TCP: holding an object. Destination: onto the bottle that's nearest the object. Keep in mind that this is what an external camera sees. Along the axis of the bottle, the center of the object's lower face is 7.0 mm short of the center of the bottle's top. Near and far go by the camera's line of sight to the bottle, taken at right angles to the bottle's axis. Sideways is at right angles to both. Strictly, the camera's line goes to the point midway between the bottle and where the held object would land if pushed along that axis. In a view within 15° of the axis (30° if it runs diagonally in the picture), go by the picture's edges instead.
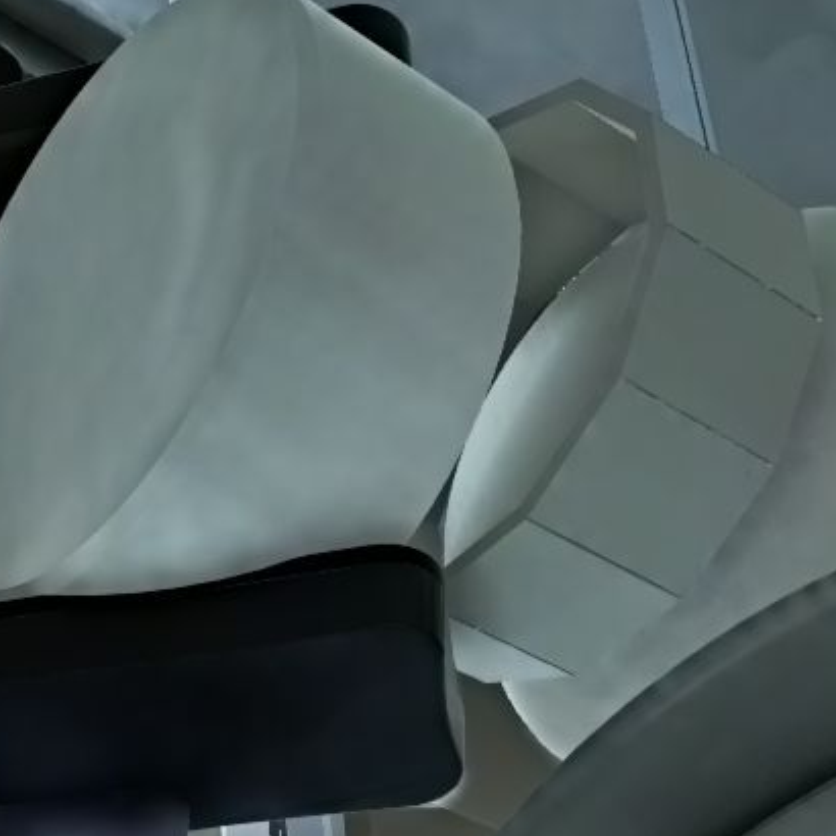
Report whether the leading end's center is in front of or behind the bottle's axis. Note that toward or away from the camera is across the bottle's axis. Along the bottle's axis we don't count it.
behind
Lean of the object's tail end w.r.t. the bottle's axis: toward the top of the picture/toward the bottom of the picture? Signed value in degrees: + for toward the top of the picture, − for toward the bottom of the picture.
1
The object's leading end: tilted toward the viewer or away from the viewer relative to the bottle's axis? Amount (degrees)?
away, 1 degree
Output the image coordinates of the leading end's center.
(292,410)
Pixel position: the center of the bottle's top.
(451,355)
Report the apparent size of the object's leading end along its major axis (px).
661 px
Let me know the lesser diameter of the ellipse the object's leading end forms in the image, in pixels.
309 px
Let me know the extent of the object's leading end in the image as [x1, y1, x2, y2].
[108, 102, 525, 701]
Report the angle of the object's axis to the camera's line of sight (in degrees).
60 degrees
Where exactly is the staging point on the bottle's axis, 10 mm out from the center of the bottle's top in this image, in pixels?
(345,295)
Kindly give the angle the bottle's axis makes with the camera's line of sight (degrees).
58 degrees
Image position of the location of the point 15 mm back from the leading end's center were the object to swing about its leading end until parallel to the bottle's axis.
(126,323)
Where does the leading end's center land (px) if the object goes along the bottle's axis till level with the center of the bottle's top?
(364,447)
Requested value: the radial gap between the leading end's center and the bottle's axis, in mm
9.3 mm
